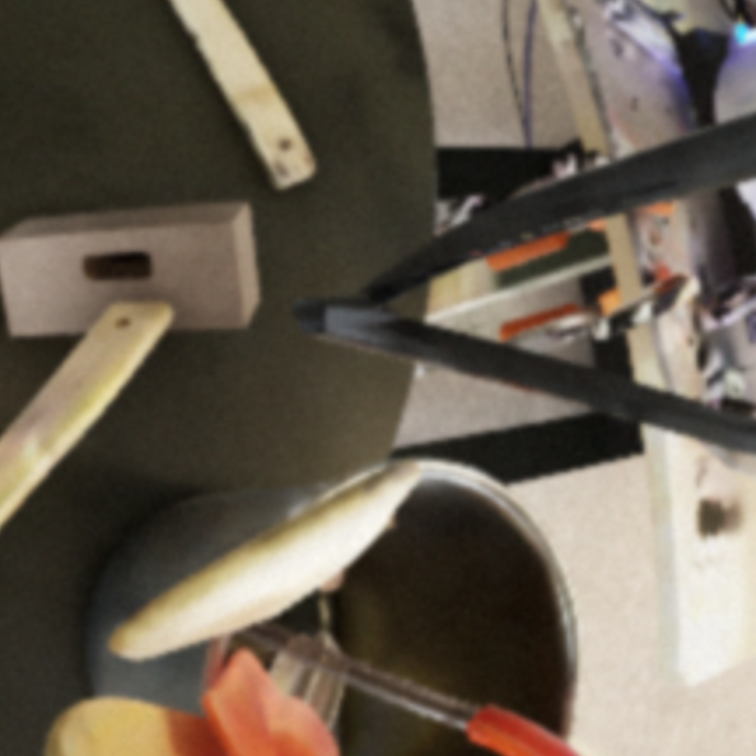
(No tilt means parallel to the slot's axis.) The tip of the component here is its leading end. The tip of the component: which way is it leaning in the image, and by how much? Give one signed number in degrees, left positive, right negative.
-8°
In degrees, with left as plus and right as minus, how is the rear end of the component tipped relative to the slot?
+8°
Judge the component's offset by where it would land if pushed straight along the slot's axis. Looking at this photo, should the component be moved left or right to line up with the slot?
It should be moved left.
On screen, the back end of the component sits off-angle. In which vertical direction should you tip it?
Up
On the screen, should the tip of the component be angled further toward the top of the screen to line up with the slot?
No
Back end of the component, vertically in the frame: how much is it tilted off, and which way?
12°, down
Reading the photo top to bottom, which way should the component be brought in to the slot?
Toward the top
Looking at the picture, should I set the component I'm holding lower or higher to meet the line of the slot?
higher
